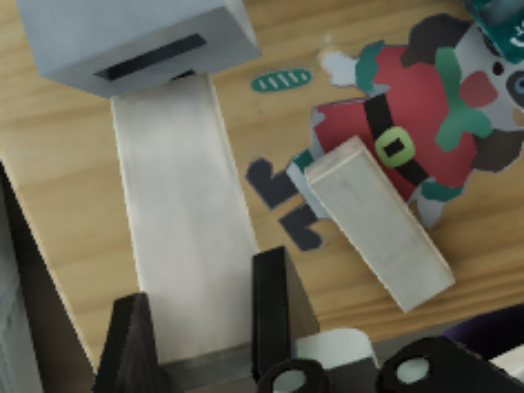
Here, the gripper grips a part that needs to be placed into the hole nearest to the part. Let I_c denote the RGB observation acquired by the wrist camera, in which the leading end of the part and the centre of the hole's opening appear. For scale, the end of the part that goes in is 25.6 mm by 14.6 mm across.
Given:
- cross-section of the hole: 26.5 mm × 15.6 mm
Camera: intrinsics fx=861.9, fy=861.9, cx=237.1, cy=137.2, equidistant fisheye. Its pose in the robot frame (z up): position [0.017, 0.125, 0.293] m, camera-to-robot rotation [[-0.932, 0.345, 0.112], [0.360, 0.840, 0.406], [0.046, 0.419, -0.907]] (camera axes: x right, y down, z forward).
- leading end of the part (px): [165, 102]
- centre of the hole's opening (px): [151, 58]
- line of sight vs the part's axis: 44.7 degrees
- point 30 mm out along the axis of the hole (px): [193, 176]
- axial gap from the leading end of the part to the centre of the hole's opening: 9.3 mm
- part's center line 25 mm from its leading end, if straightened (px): [198, 195]
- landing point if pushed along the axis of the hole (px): [153, 68]

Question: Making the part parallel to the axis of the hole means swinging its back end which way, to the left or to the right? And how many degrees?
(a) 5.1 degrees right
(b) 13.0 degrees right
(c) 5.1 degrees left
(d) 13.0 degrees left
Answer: a

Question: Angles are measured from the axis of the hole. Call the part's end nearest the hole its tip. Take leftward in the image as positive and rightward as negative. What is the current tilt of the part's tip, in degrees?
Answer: -5.1°

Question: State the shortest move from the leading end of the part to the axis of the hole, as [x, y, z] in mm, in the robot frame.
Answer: [-2.6, -6.0, 10.7]

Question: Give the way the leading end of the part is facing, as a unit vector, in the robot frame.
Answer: [0.02, -0.40, -0.91]

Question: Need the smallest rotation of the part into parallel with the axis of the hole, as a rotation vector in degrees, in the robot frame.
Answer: [-37, 1, -1]

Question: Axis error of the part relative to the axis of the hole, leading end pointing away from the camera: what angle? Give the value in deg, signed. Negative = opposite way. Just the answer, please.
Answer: +36.6

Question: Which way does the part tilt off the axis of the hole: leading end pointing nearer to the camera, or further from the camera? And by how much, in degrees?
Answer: 36.6 degrees further

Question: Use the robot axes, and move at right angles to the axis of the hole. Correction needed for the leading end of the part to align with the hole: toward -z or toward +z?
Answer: +z

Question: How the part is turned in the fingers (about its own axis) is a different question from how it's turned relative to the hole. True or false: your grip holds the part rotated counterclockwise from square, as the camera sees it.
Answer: False

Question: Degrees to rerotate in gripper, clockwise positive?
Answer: -10.9°

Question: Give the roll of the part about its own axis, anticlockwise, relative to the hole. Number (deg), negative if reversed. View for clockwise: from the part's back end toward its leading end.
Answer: -9.6

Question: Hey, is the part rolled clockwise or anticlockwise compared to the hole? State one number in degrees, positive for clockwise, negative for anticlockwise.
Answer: +9.6

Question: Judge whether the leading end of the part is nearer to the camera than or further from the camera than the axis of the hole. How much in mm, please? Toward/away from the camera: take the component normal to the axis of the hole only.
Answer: Hard to tell from this view: probably between 8.0 mm further and 20.0 mm further. I'd look again from closer, or from another side.

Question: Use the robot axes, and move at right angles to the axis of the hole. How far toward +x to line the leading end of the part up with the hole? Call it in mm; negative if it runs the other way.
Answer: -2.6
